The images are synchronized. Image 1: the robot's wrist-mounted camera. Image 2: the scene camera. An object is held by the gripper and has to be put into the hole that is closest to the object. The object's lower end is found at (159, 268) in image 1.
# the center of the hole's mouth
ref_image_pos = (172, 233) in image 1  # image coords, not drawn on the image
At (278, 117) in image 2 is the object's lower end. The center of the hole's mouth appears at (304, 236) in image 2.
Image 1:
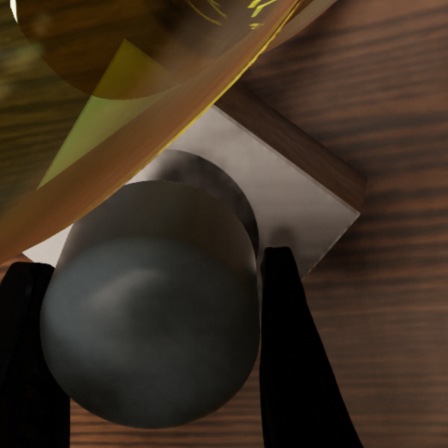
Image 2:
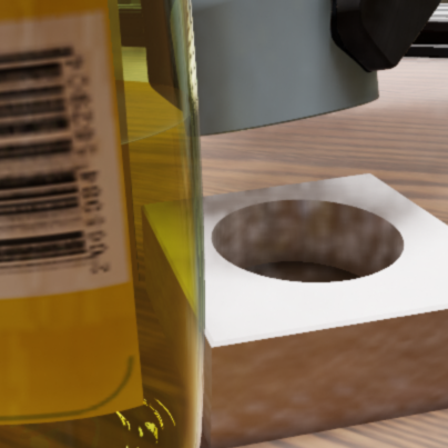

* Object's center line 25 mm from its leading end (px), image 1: (145, 357)
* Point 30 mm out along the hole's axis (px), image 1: (117, 299)
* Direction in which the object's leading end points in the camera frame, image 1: [0.04, -0.38, 0.93]
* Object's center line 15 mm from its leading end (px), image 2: (268, 28)
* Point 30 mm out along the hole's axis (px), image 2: (319, 79)
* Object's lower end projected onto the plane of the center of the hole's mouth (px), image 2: (271, 234)
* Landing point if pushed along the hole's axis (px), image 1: (197, 220)
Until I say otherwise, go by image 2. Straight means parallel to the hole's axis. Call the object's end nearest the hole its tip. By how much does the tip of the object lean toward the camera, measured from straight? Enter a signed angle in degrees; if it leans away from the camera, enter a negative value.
12°
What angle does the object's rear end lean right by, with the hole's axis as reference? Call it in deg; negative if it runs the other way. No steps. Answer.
-11
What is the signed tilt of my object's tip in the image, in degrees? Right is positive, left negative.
11°
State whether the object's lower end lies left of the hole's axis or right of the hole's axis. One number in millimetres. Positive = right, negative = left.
-6.5
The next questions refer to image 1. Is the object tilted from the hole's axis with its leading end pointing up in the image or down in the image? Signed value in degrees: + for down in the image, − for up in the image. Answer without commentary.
-4
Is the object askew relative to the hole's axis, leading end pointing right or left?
Left
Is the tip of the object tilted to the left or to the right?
The tip is tilted to the left.
